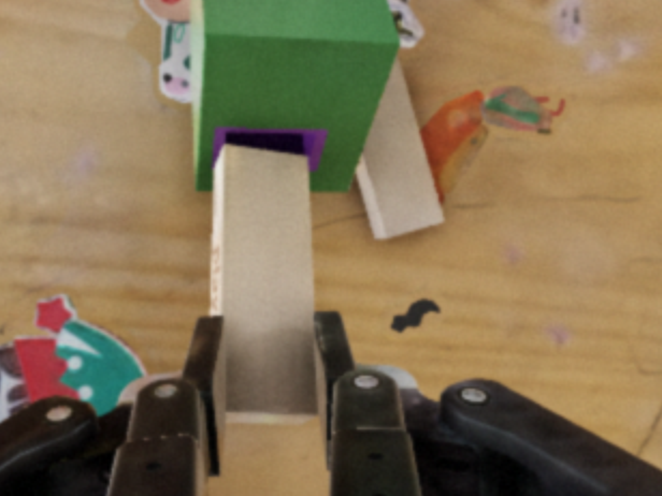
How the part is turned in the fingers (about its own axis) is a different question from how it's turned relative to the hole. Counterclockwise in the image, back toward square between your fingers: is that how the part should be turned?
Yes
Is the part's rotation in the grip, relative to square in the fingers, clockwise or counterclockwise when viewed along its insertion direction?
Clockwise
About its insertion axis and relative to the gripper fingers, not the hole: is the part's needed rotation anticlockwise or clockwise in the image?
anticlockwise
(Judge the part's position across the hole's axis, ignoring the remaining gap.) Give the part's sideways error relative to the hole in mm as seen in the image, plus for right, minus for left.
-3 mm
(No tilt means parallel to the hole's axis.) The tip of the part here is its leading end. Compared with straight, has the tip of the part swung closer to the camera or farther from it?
closer
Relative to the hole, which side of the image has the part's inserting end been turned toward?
Right
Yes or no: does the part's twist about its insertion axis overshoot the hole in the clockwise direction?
Yes
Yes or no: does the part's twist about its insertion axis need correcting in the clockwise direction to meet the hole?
No
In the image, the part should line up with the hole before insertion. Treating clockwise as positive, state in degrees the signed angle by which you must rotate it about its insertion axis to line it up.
-8°
